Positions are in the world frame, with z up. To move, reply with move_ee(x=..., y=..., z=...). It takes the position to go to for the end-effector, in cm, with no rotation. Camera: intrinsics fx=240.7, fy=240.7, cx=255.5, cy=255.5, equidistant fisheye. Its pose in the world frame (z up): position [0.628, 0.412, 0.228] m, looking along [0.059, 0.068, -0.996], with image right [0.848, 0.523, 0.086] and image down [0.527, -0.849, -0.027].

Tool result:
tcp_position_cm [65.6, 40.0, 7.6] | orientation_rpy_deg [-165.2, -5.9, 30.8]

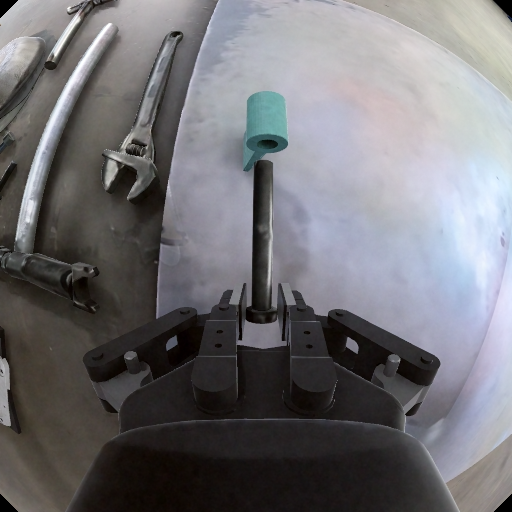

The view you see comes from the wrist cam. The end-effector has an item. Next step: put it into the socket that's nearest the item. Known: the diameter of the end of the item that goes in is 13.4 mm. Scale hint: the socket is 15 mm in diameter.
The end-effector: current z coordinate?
7.6 cm

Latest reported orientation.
[-165.2, -5.9, 30.8]
